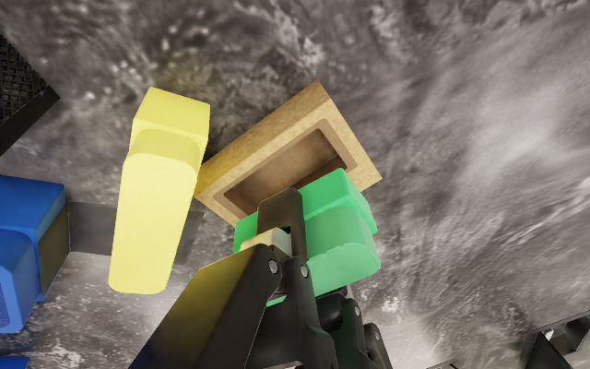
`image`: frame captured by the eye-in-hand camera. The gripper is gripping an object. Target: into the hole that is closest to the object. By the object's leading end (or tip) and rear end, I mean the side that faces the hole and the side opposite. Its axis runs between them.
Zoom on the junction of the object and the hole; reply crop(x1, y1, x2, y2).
crop(130, 60, 380, 310)
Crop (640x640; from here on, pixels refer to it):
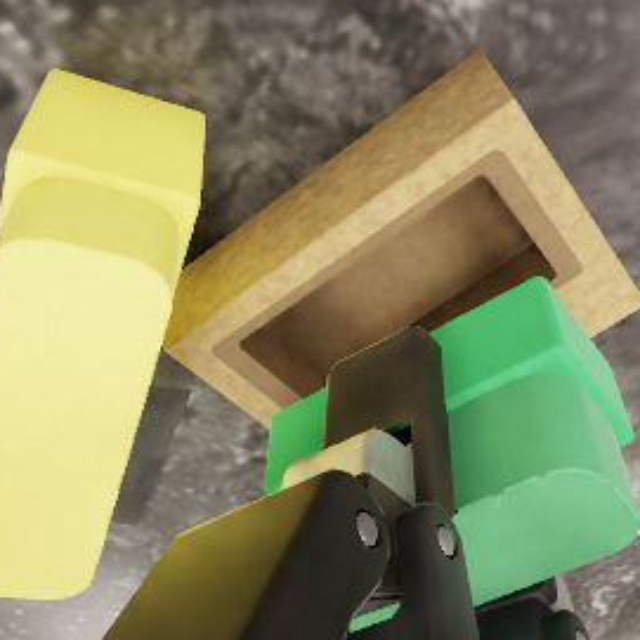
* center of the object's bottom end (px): (438, 393)
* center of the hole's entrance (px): (399, 309)
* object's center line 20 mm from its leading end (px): (449, 474)
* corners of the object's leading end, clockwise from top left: (267, 417), (541, 272), (612, 368), (359, 487)
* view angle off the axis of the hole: 39 degrees
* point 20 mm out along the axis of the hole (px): (415, 368)
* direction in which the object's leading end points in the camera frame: [-0.08, -0.68, 0.73]
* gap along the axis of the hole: 25.4 mm
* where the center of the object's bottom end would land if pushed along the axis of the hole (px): (416, 317)
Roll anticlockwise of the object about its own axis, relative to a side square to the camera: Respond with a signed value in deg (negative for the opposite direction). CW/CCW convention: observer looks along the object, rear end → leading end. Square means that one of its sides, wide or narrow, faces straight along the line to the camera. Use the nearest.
+28
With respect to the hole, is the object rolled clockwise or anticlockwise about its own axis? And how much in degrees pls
0 degrees
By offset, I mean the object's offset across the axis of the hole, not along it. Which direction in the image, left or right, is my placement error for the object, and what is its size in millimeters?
Right, 3.3 mm
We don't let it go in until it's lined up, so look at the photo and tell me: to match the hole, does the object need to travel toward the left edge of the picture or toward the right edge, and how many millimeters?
Toward the left edge, 3.3 mm
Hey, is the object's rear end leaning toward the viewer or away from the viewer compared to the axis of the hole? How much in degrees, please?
3 degrees away
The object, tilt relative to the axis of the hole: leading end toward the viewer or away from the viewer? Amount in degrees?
3 degrees toward
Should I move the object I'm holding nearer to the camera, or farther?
I should move it nearer.
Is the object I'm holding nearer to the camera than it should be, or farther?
It's farther than it should be.
